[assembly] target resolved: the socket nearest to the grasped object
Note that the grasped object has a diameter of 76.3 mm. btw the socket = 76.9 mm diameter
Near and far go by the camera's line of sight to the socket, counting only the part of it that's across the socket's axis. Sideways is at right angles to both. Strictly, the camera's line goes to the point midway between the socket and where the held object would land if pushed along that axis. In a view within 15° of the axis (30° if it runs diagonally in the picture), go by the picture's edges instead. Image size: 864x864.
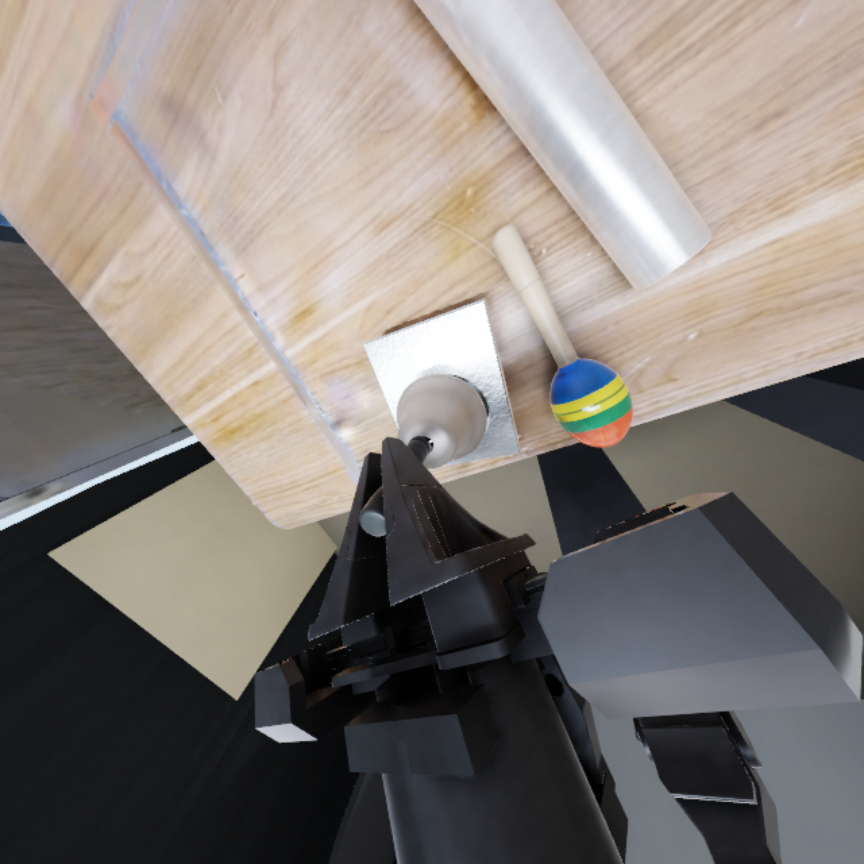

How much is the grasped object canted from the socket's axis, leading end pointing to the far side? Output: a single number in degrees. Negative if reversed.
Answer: +3
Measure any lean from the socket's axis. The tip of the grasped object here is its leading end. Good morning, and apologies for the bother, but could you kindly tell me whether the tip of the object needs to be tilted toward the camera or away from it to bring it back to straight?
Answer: Toward
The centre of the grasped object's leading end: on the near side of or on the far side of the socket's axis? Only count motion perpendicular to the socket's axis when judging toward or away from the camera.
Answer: near side
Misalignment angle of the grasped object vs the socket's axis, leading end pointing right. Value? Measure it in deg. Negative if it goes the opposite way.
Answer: +3
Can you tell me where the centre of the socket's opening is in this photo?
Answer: [446, 415]
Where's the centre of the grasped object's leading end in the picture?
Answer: [440, 419]
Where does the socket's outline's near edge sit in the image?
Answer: [464, 378]
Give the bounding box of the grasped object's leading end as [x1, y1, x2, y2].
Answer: [397, 373, 487, 460]
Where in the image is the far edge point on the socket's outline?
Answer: [431, 447]
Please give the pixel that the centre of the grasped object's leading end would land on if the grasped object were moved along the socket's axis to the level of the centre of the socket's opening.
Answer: [445, 409]
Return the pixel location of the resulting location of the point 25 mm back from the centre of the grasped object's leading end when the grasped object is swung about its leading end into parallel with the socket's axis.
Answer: [434, 432]
